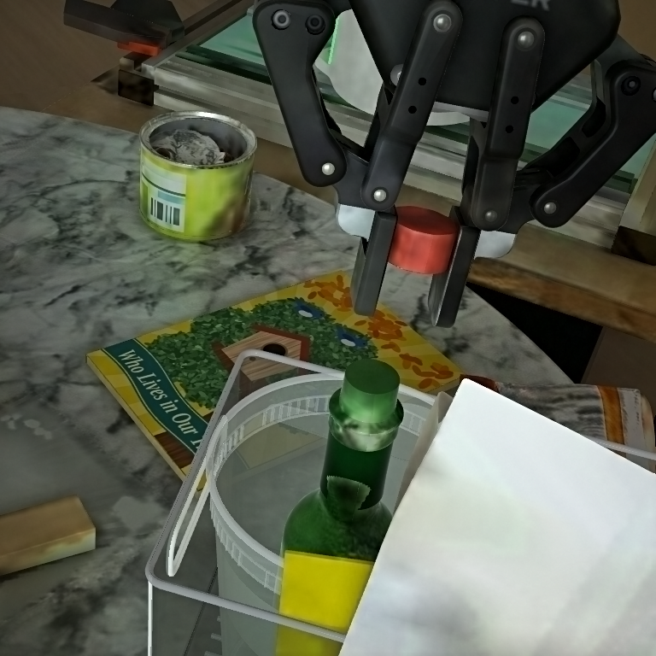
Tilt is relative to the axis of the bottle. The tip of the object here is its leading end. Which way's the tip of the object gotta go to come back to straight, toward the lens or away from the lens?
Away
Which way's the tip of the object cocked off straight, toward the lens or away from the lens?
Toward
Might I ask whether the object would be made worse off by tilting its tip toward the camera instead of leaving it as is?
Yes
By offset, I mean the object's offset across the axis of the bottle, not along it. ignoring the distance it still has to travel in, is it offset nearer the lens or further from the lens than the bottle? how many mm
further from the lens, 1.4 mm
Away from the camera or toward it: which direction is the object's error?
Away from the camera.
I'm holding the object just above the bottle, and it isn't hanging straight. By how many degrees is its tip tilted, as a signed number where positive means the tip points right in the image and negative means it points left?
-3°
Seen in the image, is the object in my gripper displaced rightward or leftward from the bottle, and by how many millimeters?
Rightward, 6.5 mm
